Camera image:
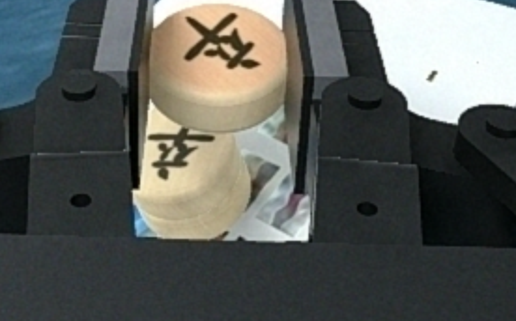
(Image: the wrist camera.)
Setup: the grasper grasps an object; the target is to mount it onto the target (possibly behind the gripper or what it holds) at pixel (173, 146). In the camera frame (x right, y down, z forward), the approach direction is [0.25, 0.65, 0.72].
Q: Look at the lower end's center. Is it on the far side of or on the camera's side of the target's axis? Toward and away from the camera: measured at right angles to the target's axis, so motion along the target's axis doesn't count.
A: camera's side
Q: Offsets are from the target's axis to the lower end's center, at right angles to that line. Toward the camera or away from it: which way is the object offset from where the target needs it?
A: Toward
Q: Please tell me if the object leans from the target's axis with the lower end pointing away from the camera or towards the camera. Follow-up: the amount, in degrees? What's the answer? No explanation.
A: towards, 1.9 degrees
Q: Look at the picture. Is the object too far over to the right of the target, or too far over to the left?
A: right
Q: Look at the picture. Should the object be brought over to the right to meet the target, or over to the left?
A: left
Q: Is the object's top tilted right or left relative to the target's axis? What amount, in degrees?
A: right, 16.5 degrees
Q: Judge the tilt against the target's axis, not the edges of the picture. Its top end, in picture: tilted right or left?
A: right
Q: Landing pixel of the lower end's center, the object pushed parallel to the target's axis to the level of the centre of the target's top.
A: [253, 184]
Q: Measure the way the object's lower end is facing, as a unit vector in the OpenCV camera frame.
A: [-0.01, 0.75, 0.66]
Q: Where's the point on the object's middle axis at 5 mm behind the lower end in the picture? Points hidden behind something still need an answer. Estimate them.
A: [217, 65]
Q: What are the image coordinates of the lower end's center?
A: [216, 86]
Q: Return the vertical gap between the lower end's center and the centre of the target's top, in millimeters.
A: 31.8 mm
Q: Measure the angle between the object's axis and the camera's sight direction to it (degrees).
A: 46.1 degrees
